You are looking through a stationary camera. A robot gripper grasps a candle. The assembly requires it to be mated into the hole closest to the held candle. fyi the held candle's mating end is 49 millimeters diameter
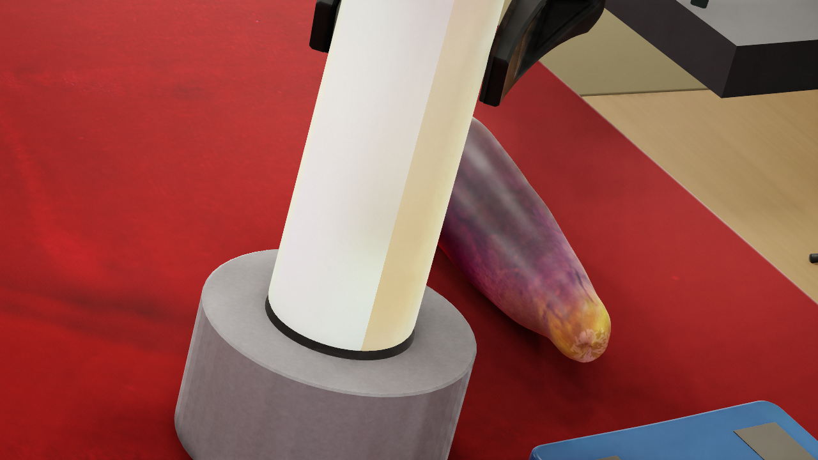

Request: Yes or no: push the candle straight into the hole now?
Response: No. Move the candle 3 mm towards the camera. Then guide it straight in.

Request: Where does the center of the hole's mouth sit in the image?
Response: [340, 318]

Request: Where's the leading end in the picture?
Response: [340, 313]

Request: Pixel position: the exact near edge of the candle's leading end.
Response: [331, 348]

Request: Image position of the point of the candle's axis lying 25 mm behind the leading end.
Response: [357, 246]

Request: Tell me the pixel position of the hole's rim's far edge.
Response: [349, 283]

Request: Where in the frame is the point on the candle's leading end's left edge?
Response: [267, 294]

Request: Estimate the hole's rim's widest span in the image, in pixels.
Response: 153

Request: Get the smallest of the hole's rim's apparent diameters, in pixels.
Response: 74

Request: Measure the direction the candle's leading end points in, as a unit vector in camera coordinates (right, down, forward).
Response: [-0.23, 0.87, 0.44]

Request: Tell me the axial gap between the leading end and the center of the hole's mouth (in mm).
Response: 0

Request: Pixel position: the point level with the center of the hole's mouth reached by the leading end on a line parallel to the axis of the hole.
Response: [340, 314]

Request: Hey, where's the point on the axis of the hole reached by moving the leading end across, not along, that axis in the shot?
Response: [340, 317]

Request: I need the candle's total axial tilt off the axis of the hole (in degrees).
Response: 1
